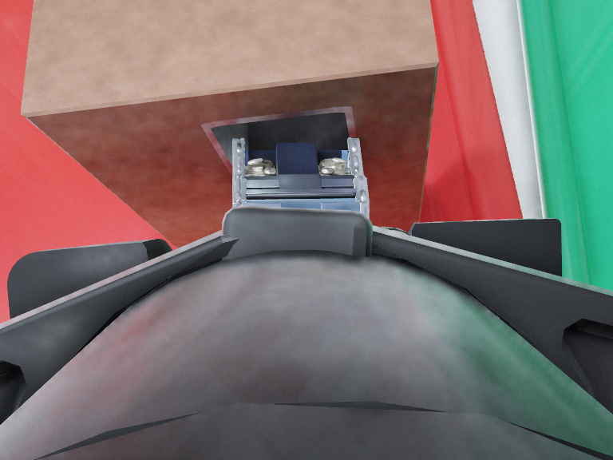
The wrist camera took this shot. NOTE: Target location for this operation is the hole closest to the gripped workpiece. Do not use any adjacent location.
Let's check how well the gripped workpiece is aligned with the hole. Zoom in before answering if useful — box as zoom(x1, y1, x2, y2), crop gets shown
zoom(190, 30, 430, 270)
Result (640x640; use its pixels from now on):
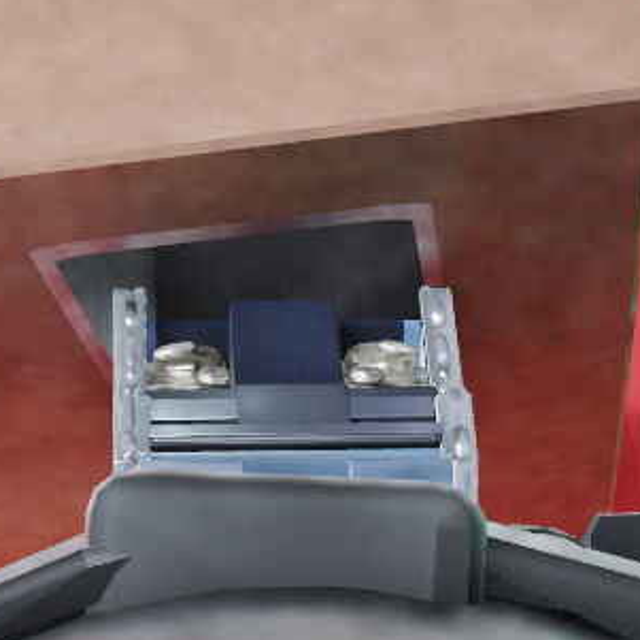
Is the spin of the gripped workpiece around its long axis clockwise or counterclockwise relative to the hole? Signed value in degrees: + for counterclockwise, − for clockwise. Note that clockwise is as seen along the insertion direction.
-13
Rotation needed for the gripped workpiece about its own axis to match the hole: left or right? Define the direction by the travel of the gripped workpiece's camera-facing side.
left
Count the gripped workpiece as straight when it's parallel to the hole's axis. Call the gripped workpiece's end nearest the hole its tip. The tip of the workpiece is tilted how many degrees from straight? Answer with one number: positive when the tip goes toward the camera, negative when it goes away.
-4°
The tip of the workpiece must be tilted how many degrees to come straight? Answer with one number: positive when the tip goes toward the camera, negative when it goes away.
+4°
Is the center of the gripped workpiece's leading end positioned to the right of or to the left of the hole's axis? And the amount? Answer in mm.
0.3 mm right
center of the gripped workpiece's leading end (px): (273, 372)
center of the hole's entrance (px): (268, 342)
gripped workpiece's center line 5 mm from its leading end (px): (275, 421)
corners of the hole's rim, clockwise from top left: (51, 258), (413, 216), (442, 409), (158, 438)
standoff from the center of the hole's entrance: 2.7 mm
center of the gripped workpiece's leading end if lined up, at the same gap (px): (270, 369)
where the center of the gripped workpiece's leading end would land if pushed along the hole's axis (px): (271, 344)
